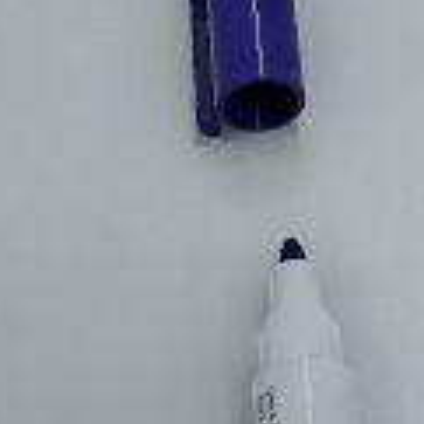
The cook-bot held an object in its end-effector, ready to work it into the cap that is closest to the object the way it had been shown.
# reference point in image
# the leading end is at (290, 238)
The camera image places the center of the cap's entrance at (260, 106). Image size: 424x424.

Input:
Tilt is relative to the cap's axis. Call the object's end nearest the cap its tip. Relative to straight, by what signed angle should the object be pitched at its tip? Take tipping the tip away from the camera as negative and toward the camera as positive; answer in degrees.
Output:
+12°
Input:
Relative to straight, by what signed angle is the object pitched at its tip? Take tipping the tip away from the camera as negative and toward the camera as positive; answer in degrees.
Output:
-12°
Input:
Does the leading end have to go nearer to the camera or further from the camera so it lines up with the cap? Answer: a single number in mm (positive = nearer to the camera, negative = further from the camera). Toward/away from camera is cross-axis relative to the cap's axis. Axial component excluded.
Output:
-3
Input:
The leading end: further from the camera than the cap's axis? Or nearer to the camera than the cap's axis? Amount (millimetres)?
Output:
Nearer, 3 mm
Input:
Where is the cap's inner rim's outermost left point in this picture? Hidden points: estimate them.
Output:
(222, 111)
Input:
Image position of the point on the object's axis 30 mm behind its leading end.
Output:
(303, 392)
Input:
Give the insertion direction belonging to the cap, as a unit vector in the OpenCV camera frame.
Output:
[-0.07, -0.95, 0.30]
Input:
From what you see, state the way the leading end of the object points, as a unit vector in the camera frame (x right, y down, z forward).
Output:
[-0.03, -0.87, 0.49]
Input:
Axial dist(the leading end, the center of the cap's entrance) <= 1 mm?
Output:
No
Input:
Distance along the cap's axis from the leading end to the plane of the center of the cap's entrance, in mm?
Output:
28 mm
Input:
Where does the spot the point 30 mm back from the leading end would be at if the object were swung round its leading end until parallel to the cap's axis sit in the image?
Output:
(308, 411)
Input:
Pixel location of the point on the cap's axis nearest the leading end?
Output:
(275, 250)
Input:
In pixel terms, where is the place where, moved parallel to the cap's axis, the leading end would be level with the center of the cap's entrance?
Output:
(275, 92)
